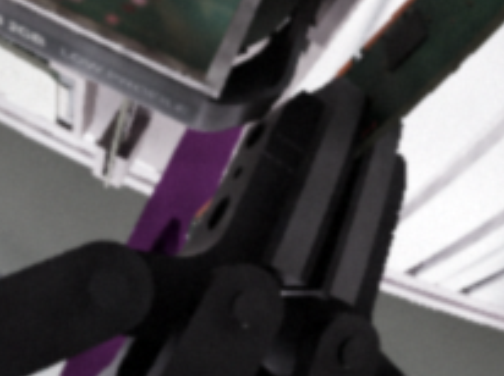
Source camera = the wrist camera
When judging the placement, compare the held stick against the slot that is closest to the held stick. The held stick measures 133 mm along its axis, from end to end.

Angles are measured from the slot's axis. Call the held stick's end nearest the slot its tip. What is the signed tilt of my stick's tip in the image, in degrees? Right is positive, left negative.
-16°
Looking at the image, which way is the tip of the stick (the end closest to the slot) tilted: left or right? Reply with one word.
left
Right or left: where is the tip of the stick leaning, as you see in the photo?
left
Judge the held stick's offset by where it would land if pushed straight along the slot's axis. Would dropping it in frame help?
No
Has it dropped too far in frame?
Yes
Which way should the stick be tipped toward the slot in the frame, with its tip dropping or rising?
rising
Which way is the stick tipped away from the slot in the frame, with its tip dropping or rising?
dropping
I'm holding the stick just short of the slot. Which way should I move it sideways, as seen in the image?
Left.
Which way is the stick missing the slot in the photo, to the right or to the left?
It's missing it to the right.
